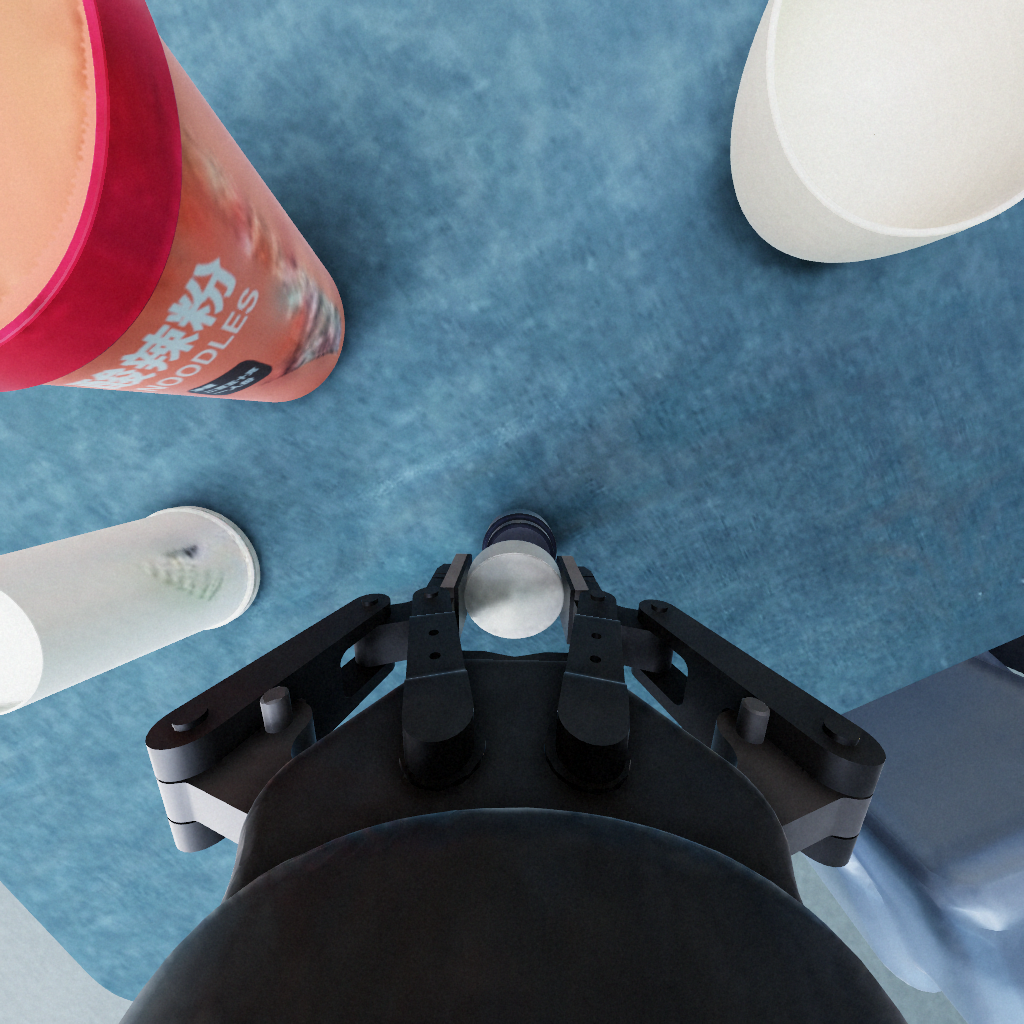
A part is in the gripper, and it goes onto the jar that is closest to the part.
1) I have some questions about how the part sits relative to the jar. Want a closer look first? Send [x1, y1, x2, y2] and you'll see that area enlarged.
[440, 470, 620, 650]
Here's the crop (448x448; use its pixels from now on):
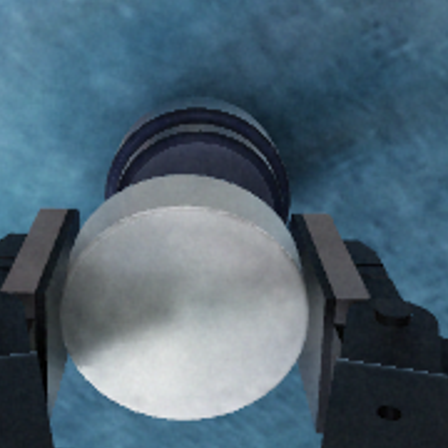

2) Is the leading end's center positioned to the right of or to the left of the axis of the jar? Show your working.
Leading end at [184, 278], jar at [198, 217]
Gap along the axis ≈ 23.3 mm
Pushed straight on, it lands at [184, 236]
Its miss has a component of 14.1 px to the left
Scale that way ≈ 5.01 px/mm
Offset = 14.1 / 5.01 = 2.8 mm
Final answer: Left

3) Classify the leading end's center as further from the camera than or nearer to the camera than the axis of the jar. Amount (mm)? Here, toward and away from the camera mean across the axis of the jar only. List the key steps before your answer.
Leading end at [184, 278], jar at [198, 217]
Gap along the axis ≈ 23.3 mm
Pushed straight on, it lands at [184, 236]
Its miss has a component of 18.4 px further from the camera
Scale that way ≈ 4.83 px/mm
Offset = 18.4 / 4.83 = 3.8 mm
Final answer: 3.8 mm further

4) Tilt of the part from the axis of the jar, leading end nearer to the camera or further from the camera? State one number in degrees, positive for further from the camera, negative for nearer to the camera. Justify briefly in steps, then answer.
Leading end at [184, 278]
10 mm back along its center line: [184, 311]
If it were straight, that would be at [184, 300]
The difference has a component of 11.6 px further from the camera
At about 5.88 px/mm, that's 11.6 / 5.88 = 2.0 mm
Its rear end leans asin(2.0 / 10) = 12° that way, so its leading end points nearer to the camera
Final answer: -12
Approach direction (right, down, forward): [0.01, -0.16, 0.99]
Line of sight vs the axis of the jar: 17°
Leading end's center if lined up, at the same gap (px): [200, 256]
